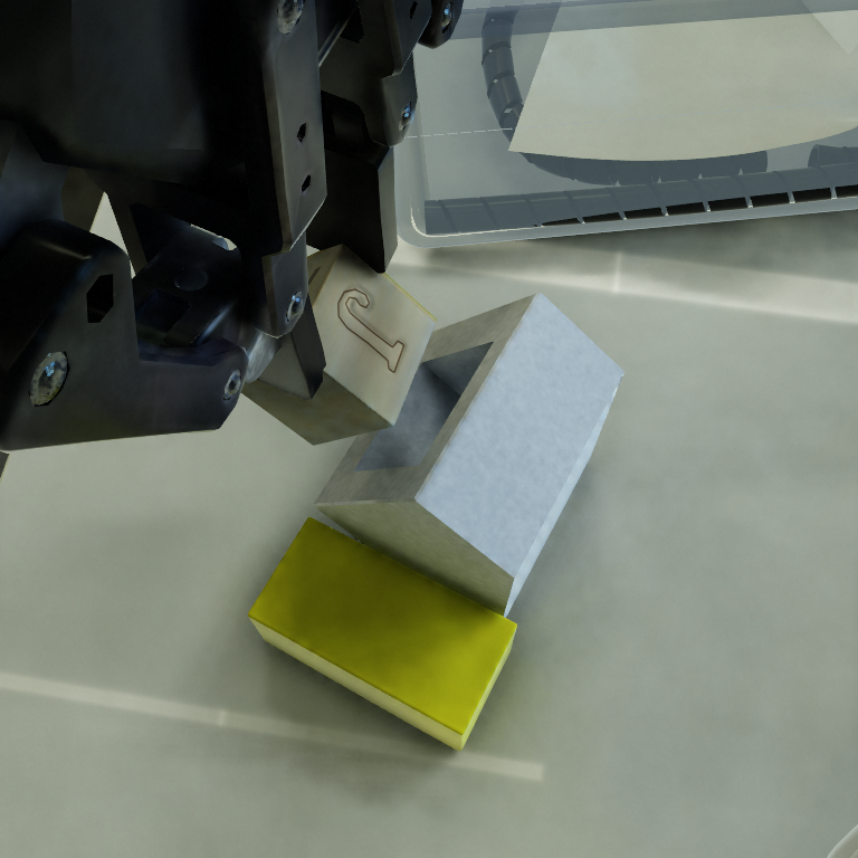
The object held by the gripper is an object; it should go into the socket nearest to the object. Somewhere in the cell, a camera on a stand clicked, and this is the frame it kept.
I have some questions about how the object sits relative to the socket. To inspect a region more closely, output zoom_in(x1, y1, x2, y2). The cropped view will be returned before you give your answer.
zoom_in(210, 230, 550, 570)
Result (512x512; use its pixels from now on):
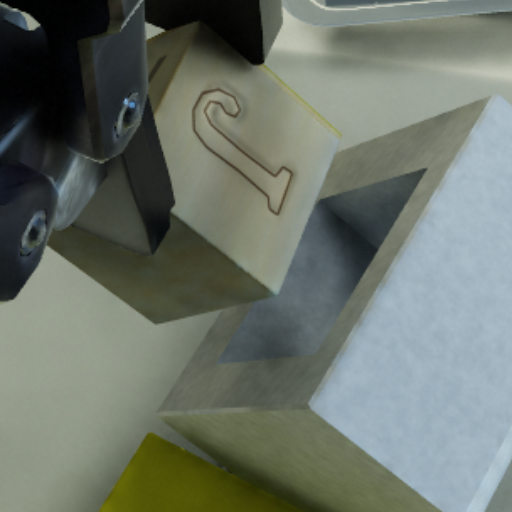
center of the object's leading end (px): (248, 232)
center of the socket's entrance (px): (317, 269)
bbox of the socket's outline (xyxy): [213, 164, 429, 366]
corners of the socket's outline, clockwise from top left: (319, 199), (429, 164), (315, 354), (213, 366)
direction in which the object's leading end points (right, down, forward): [0.66, 0.56, 0.51]
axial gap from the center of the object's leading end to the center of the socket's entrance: 13 mm
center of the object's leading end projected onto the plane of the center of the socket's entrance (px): (310, 283)
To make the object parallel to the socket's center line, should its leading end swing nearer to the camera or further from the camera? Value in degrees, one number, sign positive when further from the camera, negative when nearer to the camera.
-10
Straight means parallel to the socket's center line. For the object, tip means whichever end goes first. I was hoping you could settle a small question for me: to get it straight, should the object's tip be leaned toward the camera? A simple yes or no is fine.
Yes
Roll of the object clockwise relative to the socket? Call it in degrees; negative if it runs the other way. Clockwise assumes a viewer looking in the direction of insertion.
-12
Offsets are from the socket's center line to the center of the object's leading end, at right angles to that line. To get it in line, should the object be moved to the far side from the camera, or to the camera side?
To the far side from the camera, 2 mm.
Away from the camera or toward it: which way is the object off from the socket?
toward
